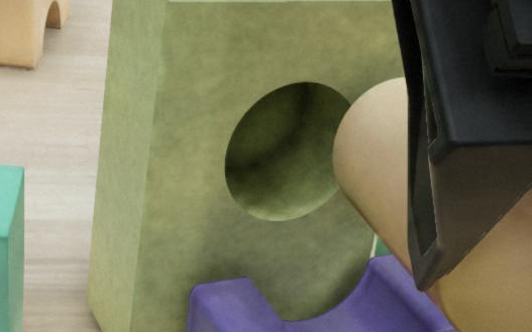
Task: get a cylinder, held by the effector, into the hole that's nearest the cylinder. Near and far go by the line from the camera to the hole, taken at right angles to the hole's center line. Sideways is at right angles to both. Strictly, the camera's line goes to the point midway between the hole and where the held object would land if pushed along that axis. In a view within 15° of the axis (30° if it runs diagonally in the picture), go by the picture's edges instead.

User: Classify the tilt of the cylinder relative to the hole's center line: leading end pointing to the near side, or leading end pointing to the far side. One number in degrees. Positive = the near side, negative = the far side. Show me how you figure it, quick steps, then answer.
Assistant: If it were straight, the cylinder would be seen about 41° from end-on
It's seen about 28° from end-on
Its rear end leans 41 - 28 = 13° to the near side, so its leading end points to the far side
So: -13
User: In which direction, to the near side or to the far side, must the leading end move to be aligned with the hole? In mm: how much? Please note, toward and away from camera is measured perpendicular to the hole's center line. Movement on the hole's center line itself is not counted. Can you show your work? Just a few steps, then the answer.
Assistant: Leading end at (398, 147), hole at (292, 153)
Gap along the axis ≈ 14.3 mm
Pushed straight in, it lands at (373, 125)
Its miss has a component of 38.3 px to the far side
Scale that way ≈ 2.81 px/mm
Offset = 38.3 / 2.81 = 13.6 mm
So: Near side, 13.6 mm
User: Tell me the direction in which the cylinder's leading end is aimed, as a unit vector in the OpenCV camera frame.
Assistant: [-0.19, -0.36, 0.91]
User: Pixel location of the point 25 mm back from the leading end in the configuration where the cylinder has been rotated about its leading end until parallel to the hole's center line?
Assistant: (447, 190)
